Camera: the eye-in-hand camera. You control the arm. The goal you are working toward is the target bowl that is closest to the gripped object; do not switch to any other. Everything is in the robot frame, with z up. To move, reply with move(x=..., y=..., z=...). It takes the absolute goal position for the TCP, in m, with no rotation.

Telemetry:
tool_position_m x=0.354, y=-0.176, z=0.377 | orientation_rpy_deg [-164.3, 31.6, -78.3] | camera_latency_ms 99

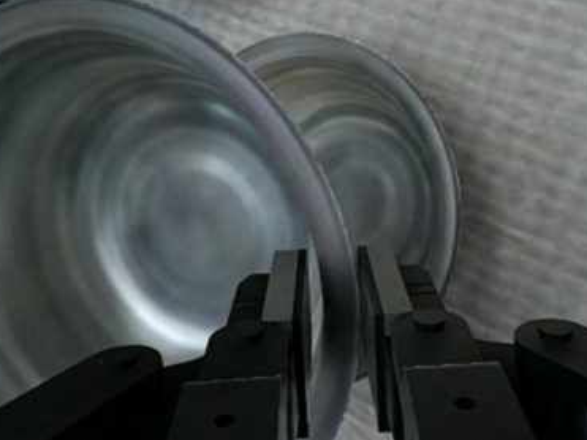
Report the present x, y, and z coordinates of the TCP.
x=0.354, y=-0.176, z=0.377
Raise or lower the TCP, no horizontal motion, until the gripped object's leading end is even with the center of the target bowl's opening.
move(x=0.354, y=-0.176, z=0.312)
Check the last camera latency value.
99 ms
